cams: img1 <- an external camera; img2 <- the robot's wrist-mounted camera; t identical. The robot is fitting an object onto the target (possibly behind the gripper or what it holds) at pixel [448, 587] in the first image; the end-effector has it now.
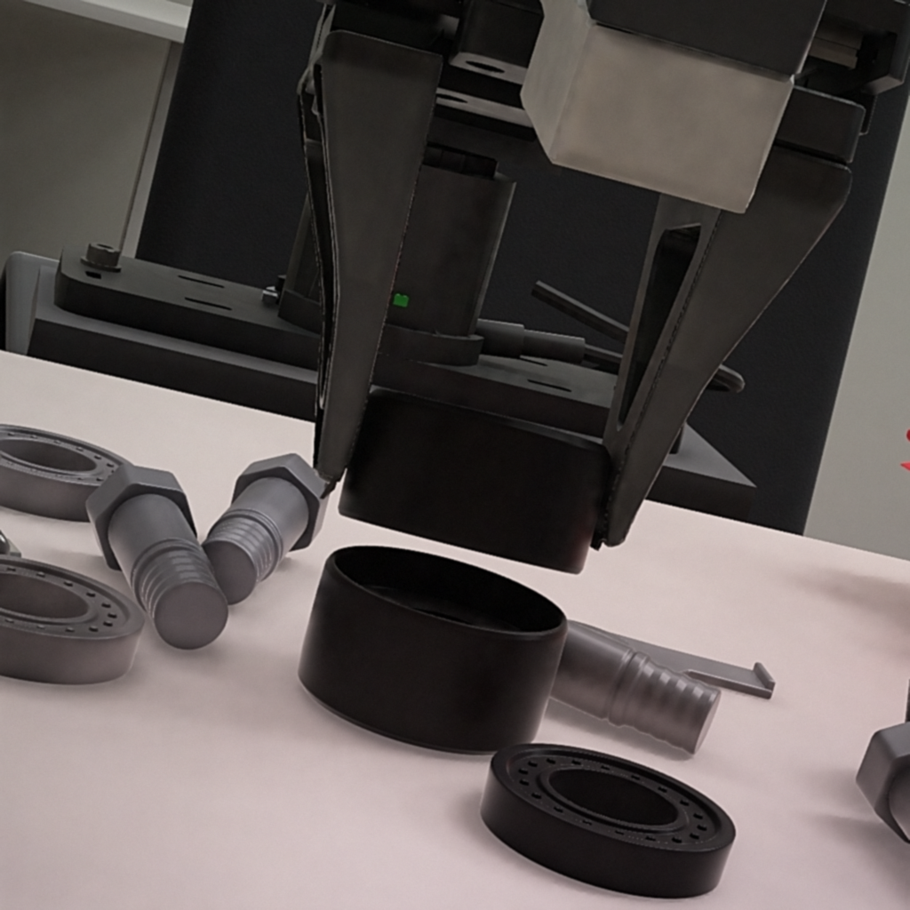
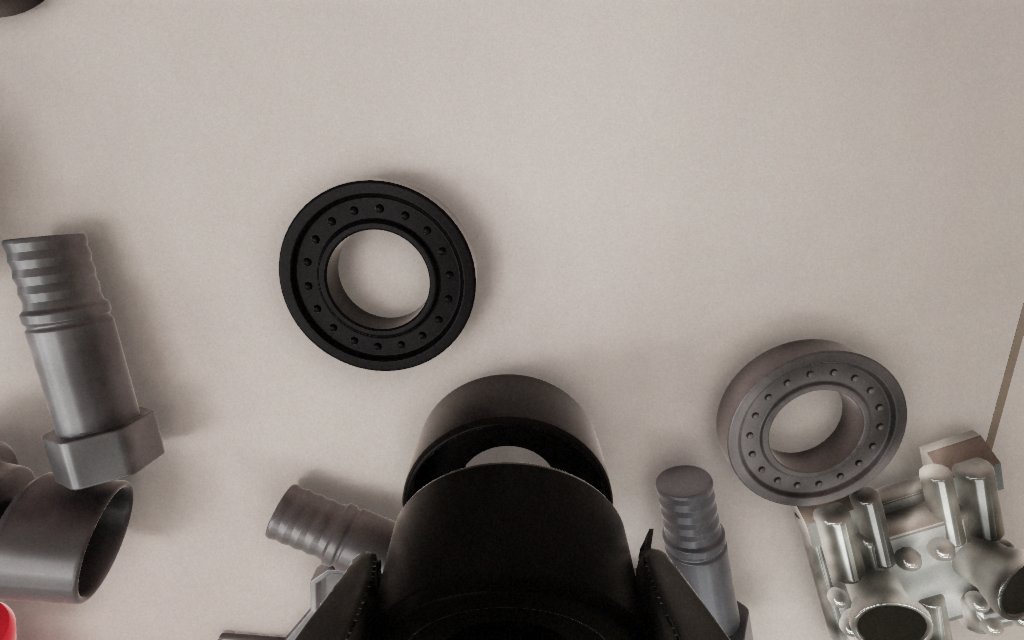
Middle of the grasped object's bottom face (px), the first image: [458, 544]
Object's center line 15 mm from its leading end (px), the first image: [479, 462]
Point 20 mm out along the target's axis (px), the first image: [478, 481]
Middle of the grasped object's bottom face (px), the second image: [509, 541]
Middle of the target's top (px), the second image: [507, 514]
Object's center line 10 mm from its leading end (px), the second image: [508, 590]
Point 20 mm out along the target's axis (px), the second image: [507, 591]
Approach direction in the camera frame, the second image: [0.00, -0.32, 0.95]
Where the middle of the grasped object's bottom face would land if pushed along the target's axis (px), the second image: [509, 513]
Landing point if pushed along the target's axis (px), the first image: [446, 587]
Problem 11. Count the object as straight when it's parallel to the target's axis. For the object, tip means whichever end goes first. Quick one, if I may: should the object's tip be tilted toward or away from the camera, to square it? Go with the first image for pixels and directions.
Away
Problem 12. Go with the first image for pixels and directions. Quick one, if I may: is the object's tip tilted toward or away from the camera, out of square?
Toward
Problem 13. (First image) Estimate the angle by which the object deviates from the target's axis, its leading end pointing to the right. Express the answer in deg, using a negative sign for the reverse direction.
+1.5
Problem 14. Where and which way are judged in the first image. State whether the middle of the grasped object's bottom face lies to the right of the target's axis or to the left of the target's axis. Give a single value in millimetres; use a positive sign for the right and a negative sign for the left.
-0.3
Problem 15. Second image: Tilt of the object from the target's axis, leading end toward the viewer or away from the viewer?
Toward
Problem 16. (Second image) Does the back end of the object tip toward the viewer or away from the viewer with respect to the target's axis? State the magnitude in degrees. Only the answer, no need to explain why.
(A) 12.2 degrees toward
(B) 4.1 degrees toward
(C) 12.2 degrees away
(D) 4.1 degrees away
C
